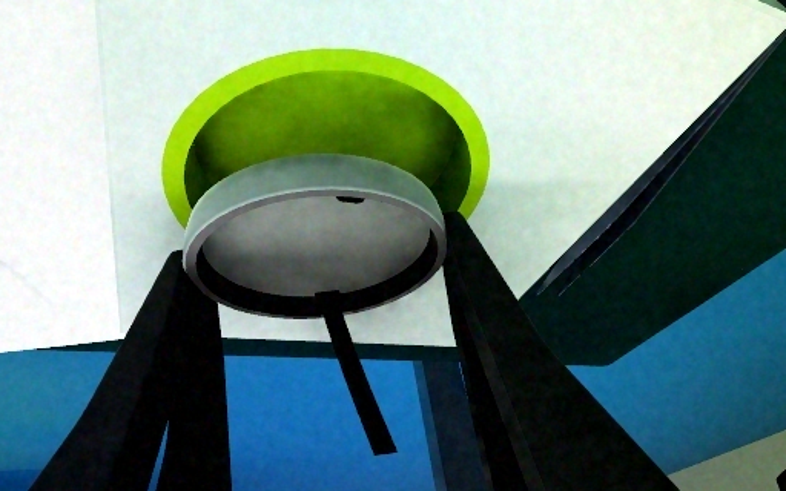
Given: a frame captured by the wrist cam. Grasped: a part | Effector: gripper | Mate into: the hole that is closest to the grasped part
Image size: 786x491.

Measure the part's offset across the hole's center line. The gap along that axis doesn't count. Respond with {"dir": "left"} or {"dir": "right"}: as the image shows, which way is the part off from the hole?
{"dir": "left"}
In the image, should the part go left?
No
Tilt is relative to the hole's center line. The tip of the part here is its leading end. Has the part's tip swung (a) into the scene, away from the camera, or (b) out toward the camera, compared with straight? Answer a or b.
b
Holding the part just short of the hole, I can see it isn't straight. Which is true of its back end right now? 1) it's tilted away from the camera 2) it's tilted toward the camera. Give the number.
1
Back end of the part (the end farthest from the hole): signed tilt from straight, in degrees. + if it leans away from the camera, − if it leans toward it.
7°
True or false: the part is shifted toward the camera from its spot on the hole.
False
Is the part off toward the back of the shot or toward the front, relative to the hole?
Toward the back
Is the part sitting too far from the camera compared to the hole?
Yes
